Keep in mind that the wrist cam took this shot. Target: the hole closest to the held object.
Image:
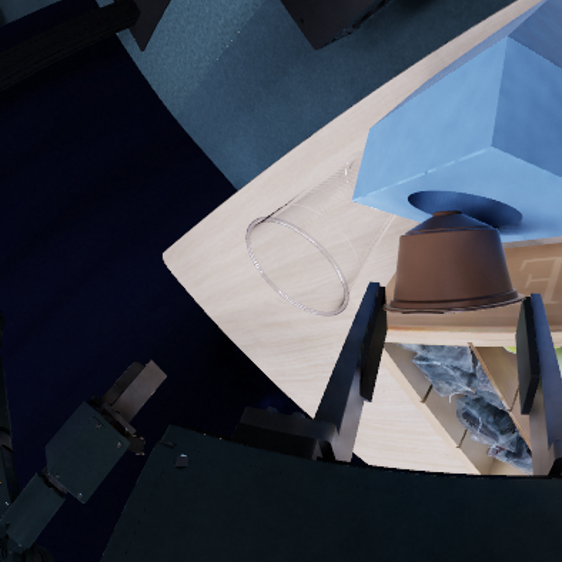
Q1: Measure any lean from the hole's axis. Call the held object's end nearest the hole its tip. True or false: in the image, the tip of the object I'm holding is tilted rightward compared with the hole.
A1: False

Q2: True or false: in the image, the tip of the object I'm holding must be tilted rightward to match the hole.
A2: True

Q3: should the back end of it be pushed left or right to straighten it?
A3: left

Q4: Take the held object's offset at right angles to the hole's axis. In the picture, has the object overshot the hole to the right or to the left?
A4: It has overshot to the left.

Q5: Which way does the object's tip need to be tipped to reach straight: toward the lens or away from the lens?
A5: Away from the lens, by 9°.

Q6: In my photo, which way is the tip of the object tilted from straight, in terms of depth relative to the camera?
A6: Toward the camera
